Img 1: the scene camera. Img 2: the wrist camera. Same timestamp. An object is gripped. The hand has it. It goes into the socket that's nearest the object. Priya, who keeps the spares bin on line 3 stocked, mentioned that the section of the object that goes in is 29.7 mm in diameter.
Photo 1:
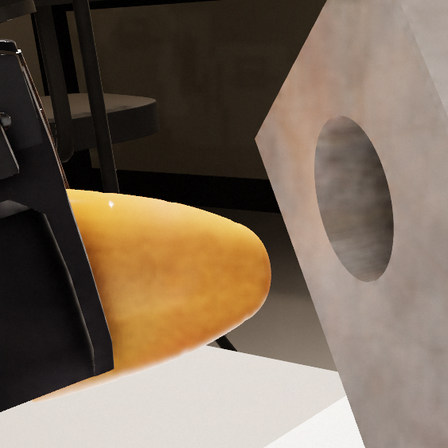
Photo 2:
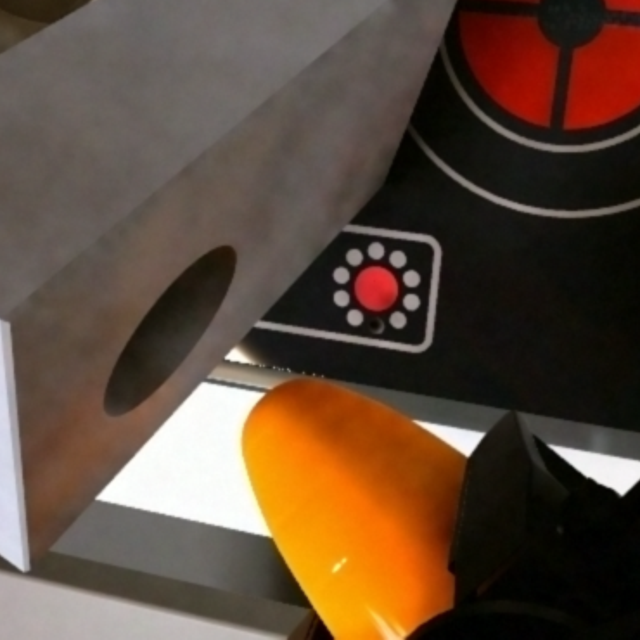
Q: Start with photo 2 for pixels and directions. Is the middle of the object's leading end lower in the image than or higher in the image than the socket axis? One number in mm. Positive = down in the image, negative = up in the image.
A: 0.9

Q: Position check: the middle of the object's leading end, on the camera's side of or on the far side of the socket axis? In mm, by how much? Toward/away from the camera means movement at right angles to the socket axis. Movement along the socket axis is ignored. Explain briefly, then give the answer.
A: Photo 2: leading end at [262, 398], socket at [174, 330]
Photo 1: leading end at [269, 268], socket at [351, 199]
Let g be the gap along the axis, d the offset away from photo 2's camera, and s the offset downward in photo 2
s ≈ 0.9 mm
In photo 2 it looks 17.9 mm out along the axis: 0.96 g + 0.28 d = 17.9
In photo 1 it looks 9.2 mm across the axis (down is positive): 0.75 d - 0.66 s = 9.2
Solving: g = 14.8 mm, d = 13.1 mm
=> far side, 13.1 mm

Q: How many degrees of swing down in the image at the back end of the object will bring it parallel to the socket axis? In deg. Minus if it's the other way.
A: -11

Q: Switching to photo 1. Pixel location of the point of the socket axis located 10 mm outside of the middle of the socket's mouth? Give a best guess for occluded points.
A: [301, 210]

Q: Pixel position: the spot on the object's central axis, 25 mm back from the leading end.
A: [129, 283]

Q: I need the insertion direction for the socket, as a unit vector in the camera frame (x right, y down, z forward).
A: [0.86, -0.20, 0.47]

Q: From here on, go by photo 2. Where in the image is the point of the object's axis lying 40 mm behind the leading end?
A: [436, 576]

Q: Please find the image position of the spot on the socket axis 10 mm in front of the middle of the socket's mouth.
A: [227, 367]

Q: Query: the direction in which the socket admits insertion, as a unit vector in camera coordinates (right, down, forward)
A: [-0.83, -0.54, 0.10]

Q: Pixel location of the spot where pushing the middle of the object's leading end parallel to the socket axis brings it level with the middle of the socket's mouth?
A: [189, 348]

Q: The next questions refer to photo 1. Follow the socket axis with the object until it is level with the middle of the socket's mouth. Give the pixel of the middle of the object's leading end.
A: [341, 251]

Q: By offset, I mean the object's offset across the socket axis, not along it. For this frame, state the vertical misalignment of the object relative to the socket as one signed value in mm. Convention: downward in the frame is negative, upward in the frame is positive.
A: -9.0 mm

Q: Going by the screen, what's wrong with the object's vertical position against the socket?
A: It's low
